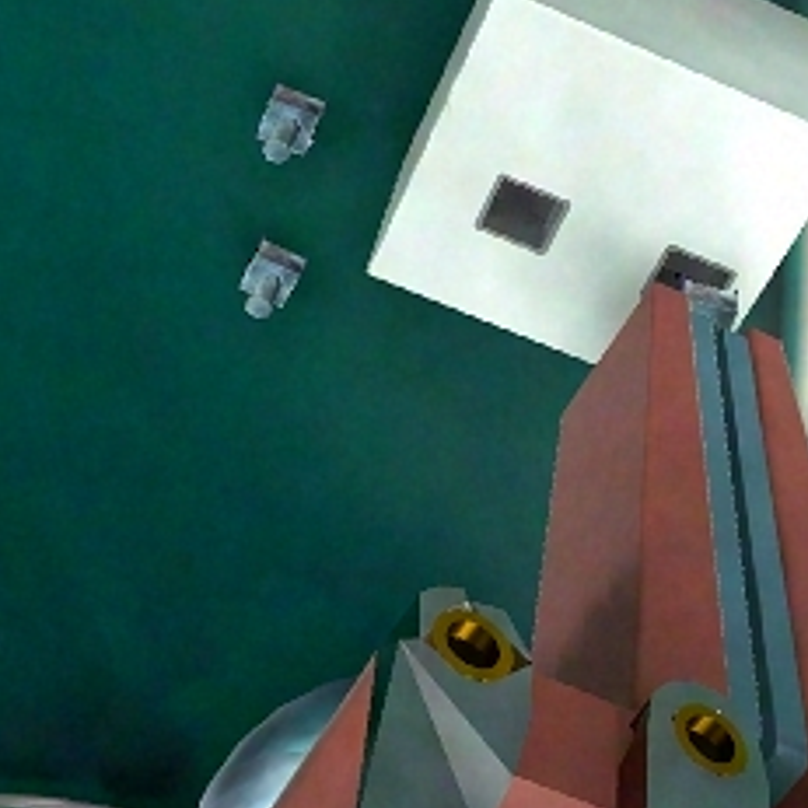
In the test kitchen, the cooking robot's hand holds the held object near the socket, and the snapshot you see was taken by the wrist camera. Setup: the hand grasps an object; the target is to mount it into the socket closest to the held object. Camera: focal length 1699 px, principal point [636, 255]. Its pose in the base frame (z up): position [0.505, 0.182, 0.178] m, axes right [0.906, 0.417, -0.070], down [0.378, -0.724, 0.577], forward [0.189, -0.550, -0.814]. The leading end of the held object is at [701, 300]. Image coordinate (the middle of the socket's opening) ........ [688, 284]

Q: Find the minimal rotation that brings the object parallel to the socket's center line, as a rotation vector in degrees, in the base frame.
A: [3, -2, 0]

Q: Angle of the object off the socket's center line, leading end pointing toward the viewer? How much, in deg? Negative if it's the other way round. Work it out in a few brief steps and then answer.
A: Leading end at [701, 300]
10 mm back along its center line: [702, 354]
If it were straight, that would be at [697, 356]
The difference has a component of 2.9 px toward the viewer
At about 7.4 px/mm, that's 2.9 / 7.4 = 0.4 mm
Its tail end leans asin(0.4 / 10) = 2° that way, so its leading end points away from the viewer
So: -2

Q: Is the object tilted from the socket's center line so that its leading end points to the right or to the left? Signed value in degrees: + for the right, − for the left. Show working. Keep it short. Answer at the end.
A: Leading end at [701, 300]
10 mm back along its center line: [702, 354]
If it were straight, that would be at [697, 356]
The difference has a component of 4.3 px to the right
At about 9.47 px/mm, that's 4.3 / 9.47 = 0.5 mm
Its tail end leans asin(0.5 / 10) = 3° that way, so its leading end points to the left
So: -3

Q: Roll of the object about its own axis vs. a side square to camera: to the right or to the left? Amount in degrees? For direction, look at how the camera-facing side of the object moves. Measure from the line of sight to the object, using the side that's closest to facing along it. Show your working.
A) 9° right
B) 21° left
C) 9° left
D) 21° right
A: Across its leading end, its midline runs from [673, 291] to [728, 308]
Square to the camera, that would run from [671, 300] to [730, 299]
So it's rolled about 21° to the right
So: D

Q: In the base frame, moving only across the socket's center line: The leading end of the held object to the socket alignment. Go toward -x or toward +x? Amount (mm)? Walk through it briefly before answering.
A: Move to the right ≈ -1.6 mm, along [0.92, 0.38, 0.00]
Move away from the viewer ≈ 0.3 mm, along [0.38, -0.92, 0.00]
x: -1.6 × 0.92 + 0.3 × 0.38 = -1.4 mm
So: -x, 1.4 mm

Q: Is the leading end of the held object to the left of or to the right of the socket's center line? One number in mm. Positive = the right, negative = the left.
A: 1.6

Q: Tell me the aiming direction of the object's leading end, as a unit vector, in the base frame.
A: [-0.03, -0.05, -1.00]
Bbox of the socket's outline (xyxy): [645, 249, 731, 317]
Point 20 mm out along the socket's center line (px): [679, 399]
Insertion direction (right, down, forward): [0.07, -0.58, 0.81]
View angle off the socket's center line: 36°
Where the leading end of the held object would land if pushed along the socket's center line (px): [702, 282]
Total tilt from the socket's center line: 3°
